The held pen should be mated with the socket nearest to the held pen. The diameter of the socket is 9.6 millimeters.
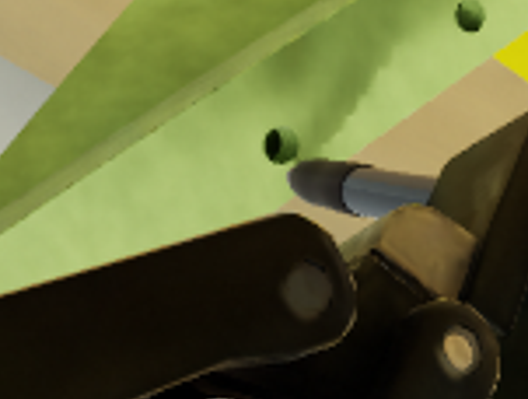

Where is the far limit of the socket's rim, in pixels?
(298, 148)

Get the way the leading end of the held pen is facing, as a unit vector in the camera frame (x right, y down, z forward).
[-0.31, -0.02, 0.95]

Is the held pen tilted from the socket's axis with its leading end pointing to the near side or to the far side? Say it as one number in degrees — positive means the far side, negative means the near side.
6

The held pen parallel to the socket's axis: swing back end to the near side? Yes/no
No

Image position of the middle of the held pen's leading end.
(292, 176)

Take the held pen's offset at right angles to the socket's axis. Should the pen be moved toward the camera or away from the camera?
toward the camera

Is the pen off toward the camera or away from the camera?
away from the camera

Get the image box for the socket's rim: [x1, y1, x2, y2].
[263, 126, 299, 164]

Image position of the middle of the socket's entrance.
(281, 145)

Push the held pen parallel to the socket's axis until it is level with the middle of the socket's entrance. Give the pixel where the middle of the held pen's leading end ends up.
(289, 175)

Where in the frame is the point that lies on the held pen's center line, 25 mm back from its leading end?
(323, 183)

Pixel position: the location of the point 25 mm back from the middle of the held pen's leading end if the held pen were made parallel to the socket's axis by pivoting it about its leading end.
(332, 186)

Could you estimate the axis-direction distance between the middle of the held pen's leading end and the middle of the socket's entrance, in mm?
2.4

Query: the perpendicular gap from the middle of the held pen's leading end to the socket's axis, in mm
8.1
